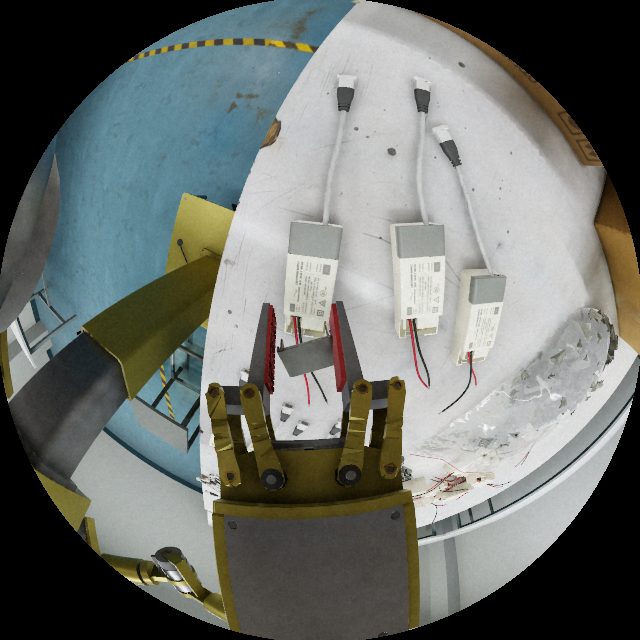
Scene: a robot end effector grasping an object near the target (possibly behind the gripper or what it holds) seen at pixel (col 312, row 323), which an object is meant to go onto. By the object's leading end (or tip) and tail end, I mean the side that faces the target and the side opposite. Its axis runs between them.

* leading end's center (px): (307, 343)
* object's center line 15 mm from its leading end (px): (308, 355)
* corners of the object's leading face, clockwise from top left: (280, 339), (326, 324), (334, 348), (291, 360)
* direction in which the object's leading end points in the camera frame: [-0.08, -0.45, 0.89]
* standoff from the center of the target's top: 31 mm
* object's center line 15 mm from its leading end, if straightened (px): (304, 355)
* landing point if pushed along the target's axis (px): (312, 323)

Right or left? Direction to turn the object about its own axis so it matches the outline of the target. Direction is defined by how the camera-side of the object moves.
right

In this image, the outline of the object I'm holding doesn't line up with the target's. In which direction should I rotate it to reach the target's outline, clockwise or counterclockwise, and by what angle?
Clockwise, 24°.

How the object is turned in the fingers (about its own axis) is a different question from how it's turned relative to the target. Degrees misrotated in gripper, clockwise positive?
-18°

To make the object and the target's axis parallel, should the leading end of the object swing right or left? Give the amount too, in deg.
right, 9 deg

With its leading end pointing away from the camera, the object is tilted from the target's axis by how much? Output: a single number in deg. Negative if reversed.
+4

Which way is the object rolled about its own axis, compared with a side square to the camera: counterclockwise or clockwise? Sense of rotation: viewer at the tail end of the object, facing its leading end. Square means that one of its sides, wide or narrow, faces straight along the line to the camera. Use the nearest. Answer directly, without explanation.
counterclockwise
